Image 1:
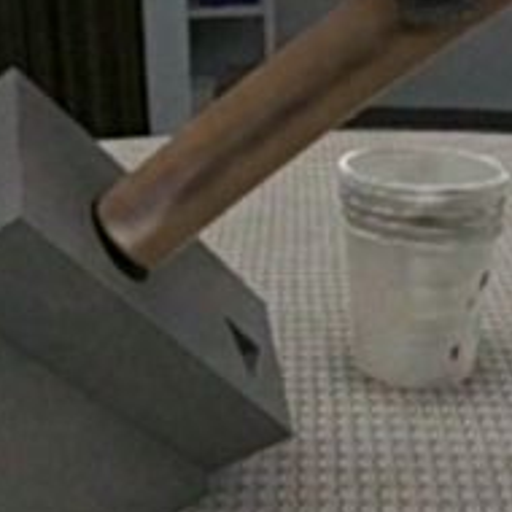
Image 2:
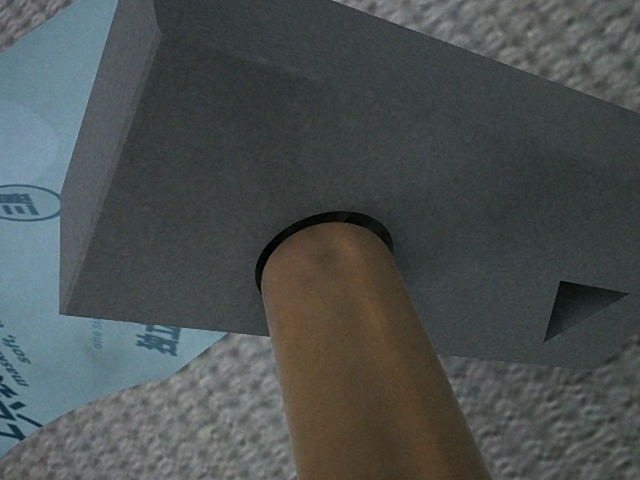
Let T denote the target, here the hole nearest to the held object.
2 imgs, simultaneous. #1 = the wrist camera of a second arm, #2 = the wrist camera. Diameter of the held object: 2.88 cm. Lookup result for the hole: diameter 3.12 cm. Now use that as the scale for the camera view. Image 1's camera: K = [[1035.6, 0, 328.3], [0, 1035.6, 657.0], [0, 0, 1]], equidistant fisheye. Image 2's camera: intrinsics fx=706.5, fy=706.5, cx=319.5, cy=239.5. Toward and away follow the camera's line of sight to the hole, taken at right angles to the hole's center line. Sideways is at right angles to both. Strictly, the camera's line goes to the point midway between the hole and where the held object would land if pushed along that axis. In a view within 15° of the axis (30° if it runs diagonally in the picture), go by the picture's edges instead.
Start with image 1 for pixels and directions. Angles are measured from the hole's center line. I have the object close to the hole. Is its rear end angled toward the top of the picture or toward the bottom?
Top
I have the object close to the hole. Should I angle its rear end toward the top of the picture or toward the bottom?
Bottom
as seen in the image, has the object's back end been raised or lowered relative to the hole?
it's been raised.
